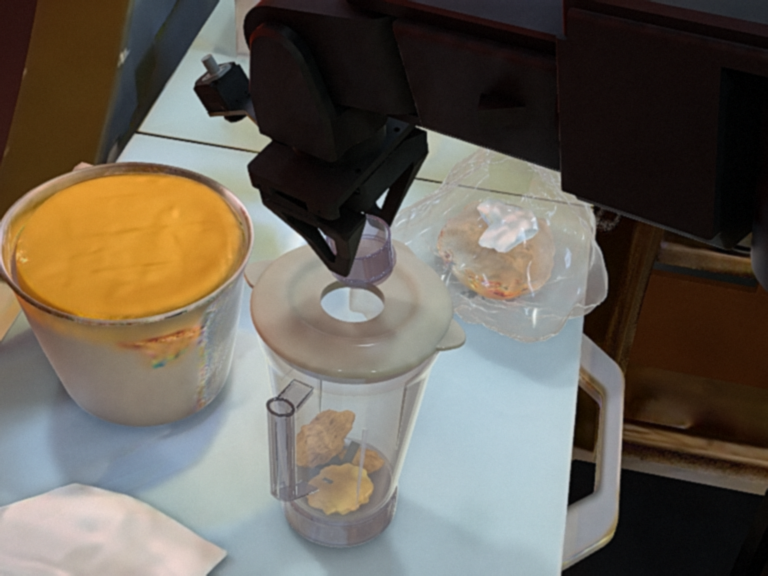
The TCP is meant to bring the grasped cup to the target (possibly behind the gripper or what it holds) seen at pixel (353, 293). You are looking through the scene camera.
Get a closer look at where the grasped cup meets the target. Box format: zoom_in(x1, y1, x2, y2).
zoom_in(230, 120, 540, 430)
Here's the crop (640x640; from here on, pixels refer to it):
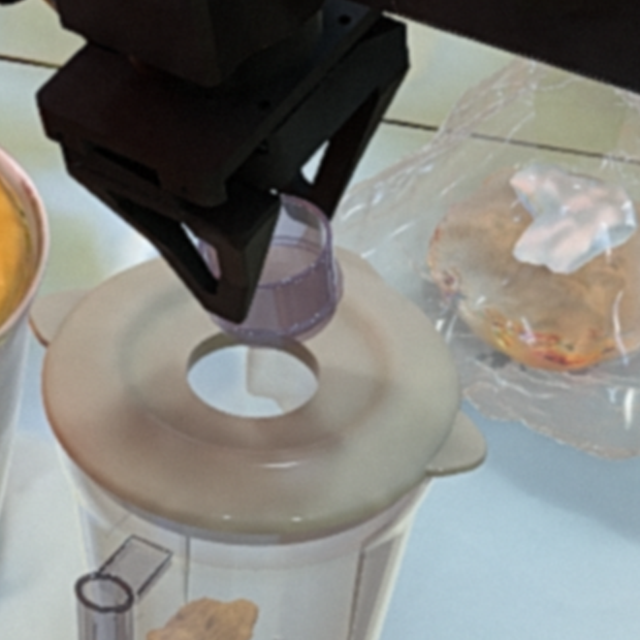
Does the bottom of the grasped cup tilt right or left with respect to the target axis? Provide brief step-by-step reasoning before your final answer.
Bottom at [275, 305]
20 mm back along its center line: [268, 260]
If it were straight, that would be at [279, 257]
The difference has a component of 10.9 px left
At about 3.15 px/mm, that's 10.9 / 3.15 = 3.5 mm
Its tail end leans asin(3.5 / 20) = 10° that way, so its bottom points right
=> Right
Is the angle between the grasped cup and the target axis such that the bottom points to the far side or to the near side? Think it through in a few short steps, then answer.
Bottom at [275, 305]
20 mm back along its center line: [268, 260]
If it were straight, that would be at [279, 257]
The difference has a component of 3.7 px to the near side
At about 1.97 px/mm, that's 3.7 / 1.97 = 1.9 mm
Its tail end leans asin(1.9 / 20) = 5° that way, so its bottom points to the far side
=> Far side
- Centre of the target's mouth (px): [254, 357]
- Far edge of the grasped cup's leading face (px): [277, 262]
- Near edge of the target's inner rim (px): [247, 452]
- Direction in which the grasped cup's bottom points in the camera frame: [0.11, 0.69, 0.71]
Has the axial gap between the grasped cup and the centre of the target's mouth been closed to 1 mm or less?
No
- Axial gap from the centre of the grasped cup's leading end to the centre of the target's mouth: 21.8 mm
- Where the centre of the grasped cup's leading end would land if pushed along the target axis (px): [271, 355]
